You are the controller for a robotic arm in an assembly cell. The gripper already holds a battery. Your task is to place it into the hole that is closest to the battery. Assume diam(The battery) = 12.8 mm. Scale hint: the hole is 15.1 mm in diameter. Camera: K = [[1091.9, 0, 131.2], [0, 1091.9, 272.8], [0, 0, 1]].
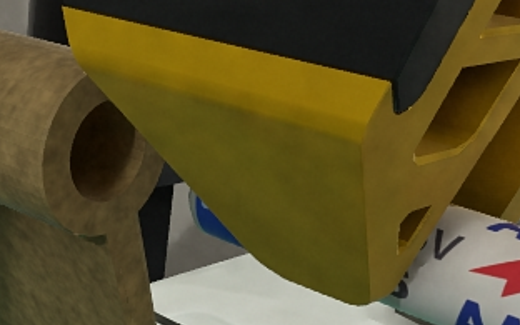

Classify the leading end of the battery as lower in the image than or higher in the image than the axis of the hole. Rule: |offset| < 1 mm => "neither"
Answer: neither

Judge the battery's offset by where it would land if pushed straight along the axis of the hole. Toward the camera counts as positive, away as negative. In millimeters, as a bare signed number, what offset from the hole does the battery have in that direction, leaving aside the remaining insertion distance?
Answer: 4

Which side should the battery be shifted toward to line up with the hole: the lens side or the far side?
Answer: the far side

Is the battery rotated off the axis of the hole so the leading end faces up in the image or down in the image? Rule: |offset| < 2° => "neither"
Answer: neither

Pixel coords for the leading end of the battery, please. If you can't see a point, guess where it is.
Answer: [218, 184]

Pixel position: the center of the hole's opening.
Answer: [108, 151]

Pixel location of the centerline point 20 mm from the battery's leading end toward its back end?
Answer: [350, 231]

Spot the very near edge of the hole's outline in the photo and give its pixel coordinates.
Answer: [73, 139]

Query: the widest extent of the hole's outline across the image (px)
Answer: 107 px

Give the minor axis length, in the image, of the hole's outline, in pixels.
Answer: 72 px

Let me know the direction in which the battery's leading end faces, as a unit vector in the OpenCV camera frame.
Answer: [-0.71, -0.32, 0.63]

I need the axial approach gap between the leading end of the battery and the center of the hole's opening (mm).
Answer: 23 mm

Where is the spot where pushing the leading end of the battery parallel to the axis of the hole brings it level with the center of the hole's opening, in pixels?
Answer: [91, 142]

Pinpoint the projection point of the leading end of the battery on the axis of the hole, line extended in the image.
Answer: [235, 193]

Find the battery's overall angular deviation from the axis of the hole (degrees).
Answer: 1°
